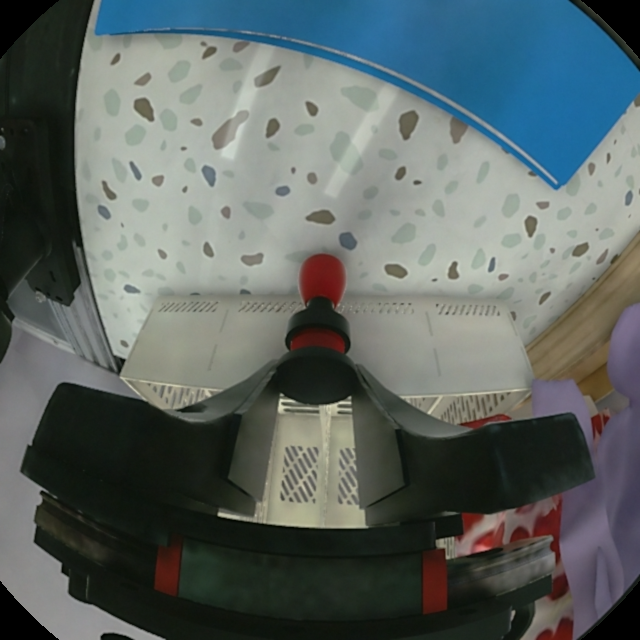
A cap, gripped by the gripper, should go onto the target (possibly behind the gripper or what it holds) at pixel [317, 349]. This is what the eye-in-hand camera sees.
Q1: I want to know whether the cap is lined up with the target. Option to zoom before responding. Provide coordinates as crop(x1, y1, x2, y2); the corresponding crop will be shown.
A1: crop(230, 250, 420, 440)
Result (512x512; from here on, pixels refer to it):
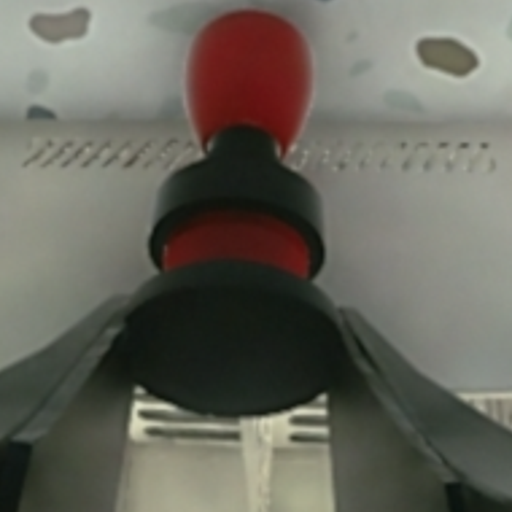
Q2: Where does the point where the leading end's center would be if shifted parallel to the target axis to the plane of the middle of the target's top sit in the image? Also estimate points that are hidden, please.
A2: (240, 227)
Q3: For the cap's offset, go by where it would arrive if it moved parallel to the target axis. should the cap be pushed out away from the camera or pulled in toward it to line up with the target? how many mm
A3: pushed out away from the camera, 15 mm
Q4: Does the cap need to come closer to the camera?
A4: No.
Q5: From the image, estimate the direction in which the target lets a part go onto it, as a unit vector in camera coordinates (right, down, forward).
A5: [0.05, -0.76, 0.65]
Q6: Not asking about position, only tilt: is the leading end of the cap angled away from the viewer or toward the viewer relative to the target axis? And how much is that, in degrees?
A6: 7° away
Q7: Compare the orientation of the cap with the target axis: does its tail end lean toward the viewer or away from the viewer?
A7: Toward
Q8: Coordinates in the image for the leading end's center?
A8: (232, 332)
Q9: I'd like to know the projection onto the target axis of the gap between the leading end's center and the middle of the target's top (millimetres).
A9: 24
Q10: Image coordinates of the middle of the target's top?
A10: (235, 268)
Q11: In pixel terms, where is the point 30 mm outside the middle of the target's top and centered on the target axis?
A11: (225, 395)
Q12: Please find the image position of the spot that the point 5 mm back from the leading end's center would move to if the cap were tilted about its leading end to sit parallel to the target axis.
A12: (230, 356)
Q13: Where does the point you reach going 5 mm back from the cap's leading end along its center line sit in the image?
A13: (231, 354)
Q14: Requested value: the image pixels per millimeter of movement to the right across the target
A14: 4.7
